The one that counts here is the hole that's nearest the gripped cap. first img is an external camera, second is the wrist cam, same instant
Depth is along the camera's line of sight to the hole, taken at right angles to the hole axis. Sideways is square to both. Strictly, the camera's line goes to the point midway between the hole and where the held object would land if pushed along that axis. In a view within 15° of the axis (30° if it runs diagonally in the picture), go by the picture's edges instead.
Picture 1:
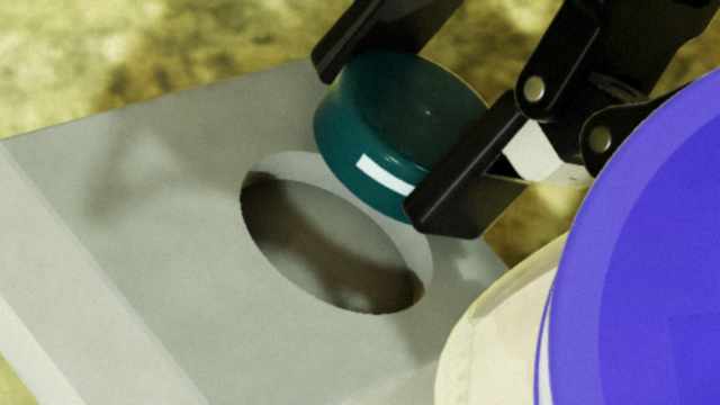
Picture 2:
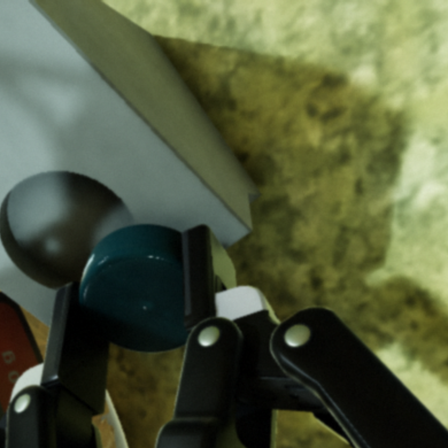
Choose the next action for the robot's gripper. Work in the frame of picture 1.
Move the gripped cap 1 mm to the left and 29 mm nearer to the camera. Then guide it straight in.
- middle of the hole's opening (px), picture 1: (337, 230)
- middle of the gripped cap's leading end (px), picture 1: (395, 158)
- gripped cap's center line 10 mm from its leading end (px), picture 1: (417, 127)
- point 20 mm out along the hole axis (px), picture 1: (381, 165)
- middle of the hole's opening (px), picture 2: (68, 237)
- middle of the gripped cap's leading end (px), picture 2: (149, 278)
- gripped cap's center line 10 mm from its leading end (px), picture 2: (146, 298)
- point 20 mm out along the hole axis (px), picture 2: (51, 273)
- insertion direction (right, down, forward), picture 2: [0.10, -0.58, 0.81]
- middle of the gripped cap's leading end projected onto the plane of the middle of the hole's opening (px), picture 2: (150, 272)
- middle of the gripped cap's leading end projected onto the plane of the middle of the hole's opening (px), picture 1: (388, 167)
